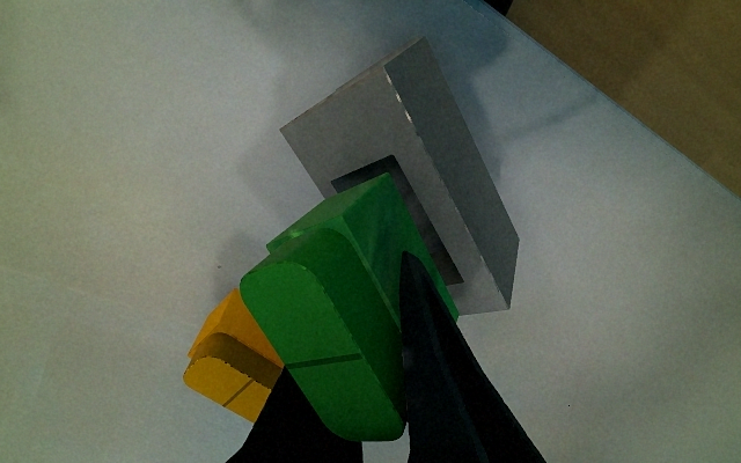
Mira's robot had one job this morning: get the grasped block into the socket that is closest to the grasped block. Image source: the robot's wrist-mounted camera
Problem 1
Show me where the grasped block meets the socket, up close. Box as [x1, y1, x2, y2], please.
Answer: [190, 40, 590, 440]
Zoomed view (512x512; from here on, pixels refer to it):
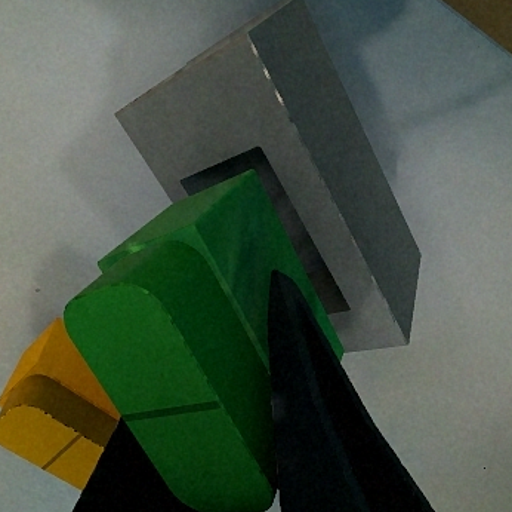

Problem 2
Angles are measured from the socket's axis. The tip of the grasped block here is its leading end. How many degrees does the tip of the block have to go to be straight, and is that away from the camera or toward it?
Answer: 8.2°, toward the camera

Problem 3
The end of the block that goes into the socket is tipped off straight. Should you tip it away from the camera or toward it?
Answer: toward

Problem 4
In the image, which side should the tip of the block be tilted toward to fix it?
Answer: Left

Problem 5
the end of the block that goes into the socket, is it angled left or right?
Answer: right

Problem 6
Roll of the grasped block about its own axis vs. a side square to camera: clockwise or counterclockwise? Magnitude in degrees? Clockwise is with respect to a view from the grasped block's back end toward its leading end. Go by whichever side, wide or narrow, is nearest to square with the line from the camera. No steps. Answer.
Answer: clockwise, 33.5°

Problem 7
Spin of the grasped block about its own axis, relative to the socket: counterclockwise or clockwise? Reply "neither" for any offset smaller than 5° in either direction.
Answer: neither

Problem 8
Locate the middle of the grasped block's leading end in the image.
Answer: (257, 277)

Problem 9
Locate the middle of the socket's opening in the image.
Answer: (266, 246)

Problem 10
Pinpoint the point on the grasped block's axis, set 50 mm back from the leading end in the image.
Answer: (182, 389)

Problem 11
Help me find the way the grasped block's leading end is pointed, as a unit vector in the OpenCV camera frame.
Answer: [0.37, -0.43, 0.82]

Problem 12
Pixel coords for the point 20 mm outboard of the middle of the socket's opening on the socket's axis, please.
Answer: (244, 284)

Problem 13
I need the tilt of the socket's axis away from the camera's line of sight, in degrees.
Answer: 40.4°

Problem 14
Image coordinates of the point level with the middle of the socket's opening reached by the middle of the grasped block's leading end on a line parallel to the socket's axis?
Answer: (272, 249)

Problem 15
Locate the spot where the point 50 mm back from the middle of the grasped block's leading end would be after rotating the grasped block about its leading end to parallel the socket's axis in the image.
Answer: (185, 412)

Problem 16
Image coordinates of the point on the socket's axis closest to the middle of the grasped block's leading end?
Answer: (250, 274)

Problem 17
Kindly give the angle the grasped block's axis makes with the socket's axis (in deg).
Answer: 8.9°
